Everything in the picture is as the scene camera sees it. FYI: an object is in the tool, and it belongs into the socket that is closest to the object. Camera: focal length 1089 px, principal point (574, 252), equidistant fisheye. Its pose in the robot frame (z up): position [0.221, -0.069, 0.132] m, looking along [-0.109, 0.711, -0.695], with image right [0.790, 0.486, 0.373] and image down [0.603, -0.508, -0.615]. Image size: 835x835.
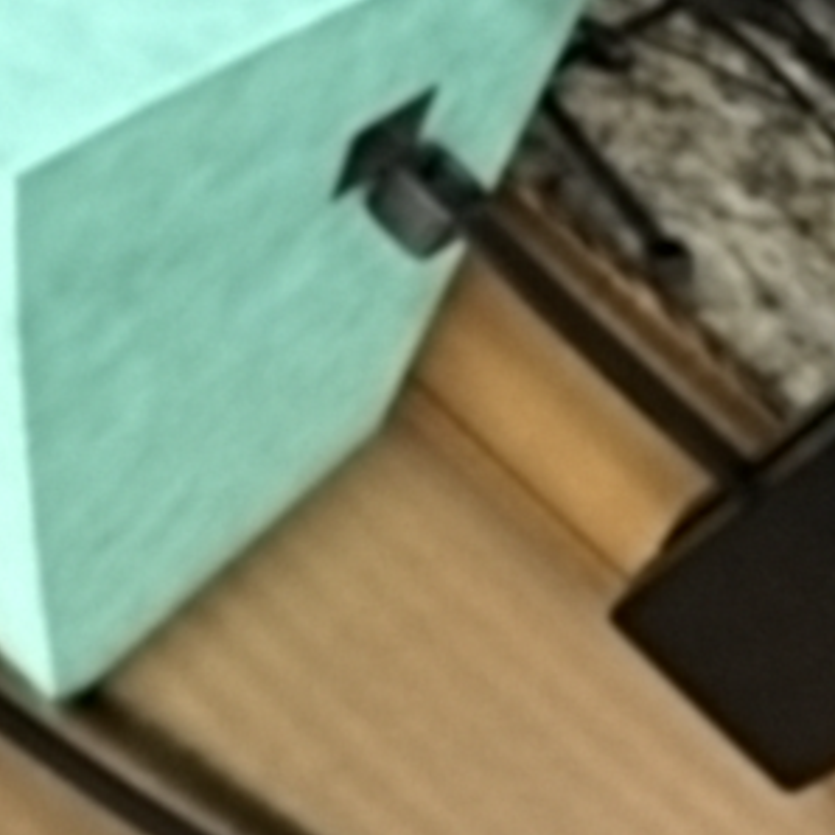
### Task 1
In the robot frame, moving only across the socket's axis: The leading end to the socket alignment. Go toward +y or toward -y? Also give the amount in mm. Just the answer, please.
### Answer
1.6 mm -y
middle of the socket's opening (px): (385, 142)
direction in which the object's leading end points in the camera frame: [-0.73, -0.67, 0.11]
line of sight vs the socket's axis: 70°
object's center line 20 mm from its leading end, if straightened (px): (593, 335)
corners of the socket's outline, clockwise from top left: (354, 134), (437, 84), (411, 149), (332, 201)
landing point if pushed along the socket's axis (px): (388, 162)
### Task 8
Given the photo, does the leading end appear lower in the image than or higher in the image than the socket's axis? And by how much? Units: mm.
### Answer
1.0 mm lower
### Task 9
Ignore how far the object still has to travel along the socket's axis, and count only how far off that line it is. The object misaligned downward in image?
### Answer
Yes
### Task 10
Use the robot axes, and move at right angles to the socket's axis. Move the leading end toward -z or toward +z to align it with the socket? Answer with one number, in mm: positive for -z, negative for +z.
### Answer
-3.2
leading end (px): (395, 168)
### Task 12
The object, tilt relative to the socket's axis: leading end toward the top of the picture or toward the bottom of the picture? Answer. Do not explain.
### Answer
up
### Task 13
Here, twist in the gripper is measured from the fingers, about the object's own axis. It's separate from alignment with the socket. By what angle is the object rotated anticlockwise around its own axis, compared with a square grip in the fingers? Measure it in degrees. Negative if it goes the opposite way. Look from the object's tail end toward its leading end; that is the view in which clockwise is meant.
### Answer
0
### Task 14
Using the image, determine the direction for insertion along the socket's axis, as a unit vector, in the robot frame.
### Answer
[-1.00, 0.06, 0.00]
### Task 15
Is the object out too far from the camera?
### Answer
Yes
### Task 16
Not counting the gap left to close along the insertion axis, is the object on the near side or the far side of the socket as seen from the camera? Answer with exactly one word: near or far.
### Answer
far
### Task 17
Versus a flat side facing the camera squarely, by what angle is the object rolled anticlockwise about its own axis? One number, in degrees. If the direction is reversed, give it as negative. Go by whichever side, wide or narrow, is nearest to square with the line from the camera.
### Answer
+33
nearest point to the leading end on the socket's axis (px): (392, 148)
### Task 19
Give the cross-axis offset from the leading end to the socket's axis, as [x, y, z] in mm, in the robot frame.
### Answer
[-0.1, -1.6, 3.2]
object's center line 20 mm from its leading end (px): (584, 346)
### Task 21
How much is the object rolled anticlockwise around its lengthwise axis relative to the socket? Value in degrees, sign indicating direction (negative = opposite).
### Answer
-16
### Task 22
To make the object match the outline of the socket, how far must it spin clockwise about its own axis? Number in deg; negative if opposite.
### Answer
-16
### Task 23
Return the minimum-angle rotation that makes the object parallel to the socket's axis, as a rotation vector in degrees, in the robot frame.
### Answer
[0, -4, 1]
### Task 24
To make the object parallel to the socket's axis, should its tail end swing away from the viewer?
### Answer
no
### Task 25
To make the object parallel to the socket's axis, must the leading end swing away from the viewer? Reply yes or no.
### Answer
yes
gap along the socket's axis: 0.8 mm
